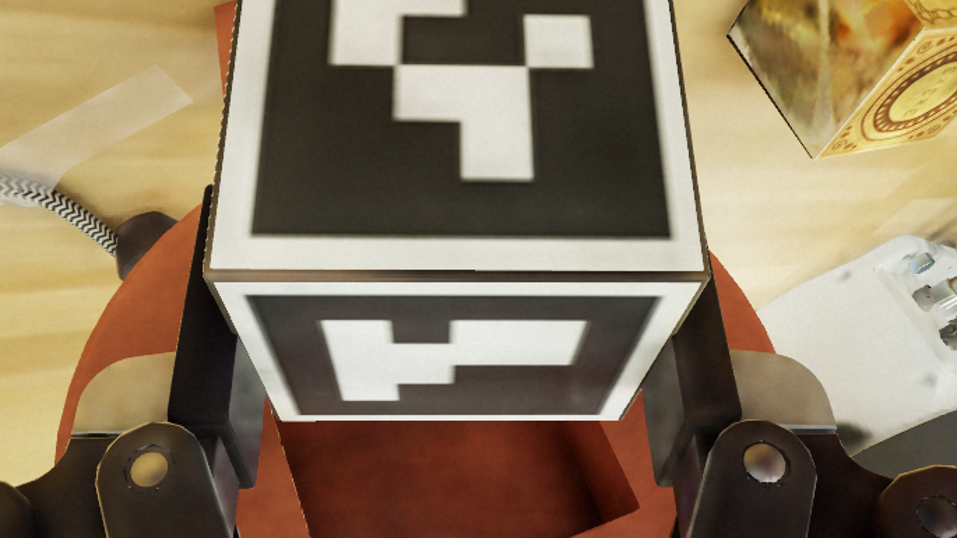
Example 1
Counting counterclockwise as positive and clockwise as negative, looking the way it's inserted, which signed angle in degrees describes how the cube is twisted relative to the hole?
-21°
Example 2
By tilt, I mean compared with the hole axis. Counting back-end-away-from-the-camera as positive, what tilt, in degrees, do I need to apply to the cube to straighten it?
5 degrees
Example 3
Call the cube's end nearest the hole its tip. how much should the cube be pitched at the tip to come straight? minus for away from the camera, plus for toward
+5°
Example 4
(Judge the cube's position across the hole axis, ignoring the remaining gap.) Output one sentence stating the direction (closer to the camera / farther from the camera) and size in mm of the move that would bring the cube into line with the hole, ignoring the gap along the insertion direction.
Move it 17.4 mm closer to the camera.
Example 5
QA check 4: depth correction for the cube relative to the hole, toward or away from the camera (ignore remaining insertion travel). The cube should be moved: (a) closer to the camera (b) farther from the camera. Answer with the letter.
a
